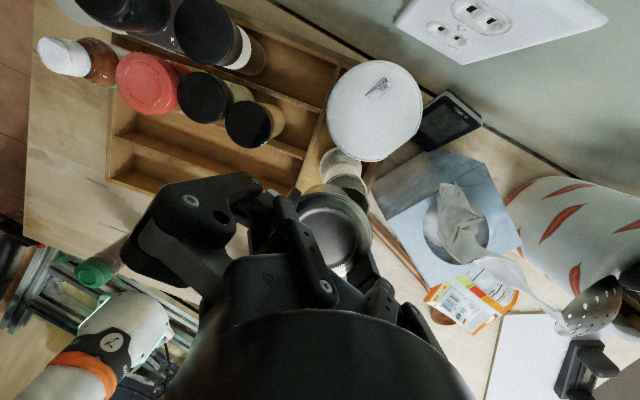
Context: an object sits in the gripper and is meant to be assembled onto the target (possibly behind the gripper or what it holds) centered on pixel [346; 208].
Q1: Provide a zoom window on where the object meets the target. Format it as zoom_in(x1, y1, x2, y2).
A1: zoom_in(270, 160, 430, 320)
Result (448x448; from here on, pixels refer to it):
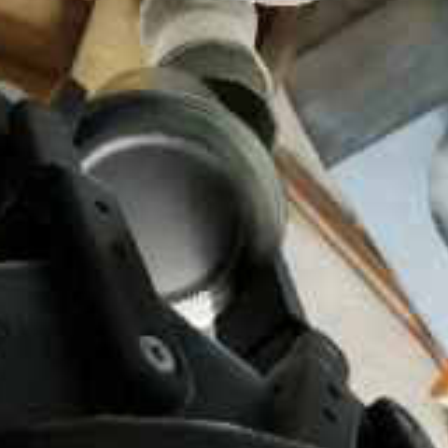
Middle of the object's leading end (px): [153, 139]
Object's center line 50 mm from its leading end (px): [150, 206]
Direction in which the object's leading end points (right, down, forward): [0.03, -0.30, 0.95]
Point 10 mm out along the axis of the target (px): [215, 147]
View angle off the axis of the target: 23°
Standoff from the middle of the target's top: 6.9 mm
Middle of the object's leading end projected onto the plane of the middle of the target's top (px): [153, 130]
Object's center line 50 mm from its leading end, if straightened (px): [148, 218]

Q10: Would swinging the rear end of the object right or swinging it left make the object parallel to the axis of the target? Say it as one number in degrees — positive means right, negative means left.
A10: -1

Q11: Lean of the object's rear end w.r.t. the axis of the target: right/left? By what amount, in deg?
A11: Right, 1°

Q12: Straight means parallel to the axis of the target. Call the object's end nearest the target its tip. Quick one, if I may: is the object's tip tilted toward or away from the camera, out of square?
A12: Away

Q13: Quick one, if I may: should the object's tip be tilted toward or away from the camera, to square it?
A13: Toward

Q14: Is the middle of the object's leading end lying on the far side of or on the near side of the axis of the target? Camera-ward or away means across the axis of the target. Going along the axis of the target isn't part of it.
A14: Near side

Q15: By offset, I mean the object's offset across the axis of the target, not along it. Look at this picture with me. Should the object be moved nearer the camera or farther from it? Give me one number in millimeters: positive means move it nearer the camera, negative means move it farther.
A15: -2.4 mm

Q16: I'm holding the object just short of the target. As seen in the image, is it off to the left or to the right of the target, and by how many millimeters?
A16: To the left, 19.7 mm

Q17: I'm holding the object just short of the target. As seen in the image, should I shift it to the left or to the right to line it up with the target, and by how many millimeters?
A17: To the right, 19.7 mm
